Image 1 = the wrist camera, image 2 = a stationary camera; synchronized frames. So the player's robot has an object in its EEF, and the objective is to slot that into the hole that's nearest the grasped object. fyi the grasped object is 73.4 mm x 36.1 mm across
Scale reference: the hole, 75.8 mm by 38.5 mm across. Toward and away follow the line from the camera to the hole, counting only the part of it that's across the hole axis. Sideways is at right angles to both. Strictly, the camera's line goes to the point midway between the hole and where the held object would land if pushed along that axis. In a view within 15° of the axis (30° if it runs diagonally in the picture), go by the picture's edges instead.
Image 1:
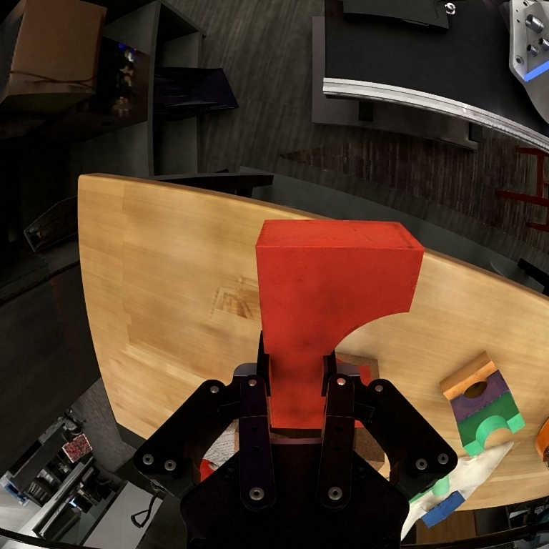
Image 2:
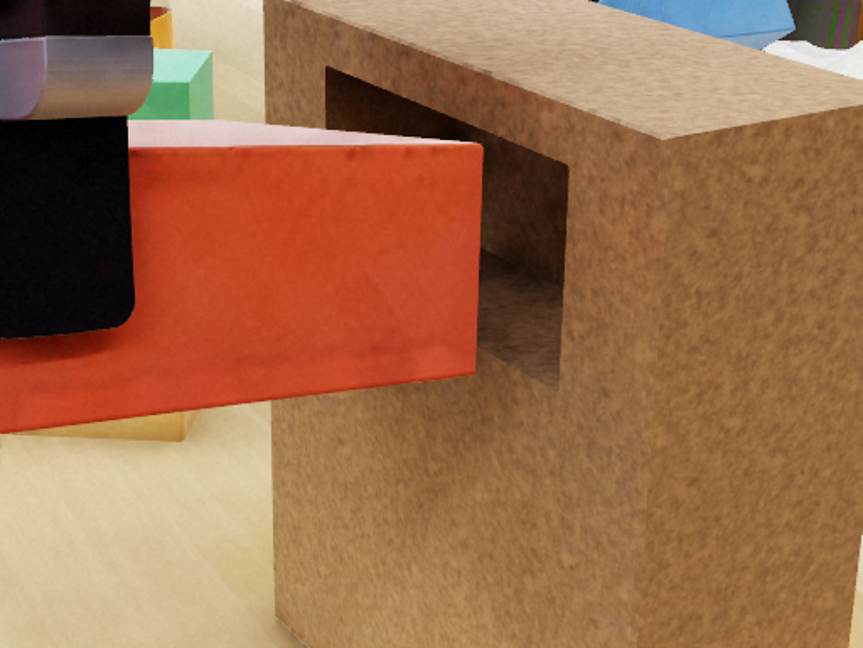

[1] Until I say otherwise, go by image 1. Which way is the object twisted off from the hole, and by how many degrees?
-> Counterclockwise, 10°

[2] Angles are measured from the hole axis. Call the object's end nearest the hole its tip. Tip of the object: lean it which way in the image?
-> Left

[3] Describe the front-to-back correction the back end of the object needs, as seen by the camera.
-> Leaning away from the camera

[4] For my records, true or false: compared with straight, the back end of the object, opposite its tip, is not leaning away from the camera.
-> True

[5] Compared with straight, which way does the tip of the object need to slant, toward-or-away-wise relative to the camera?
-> Toward the camera
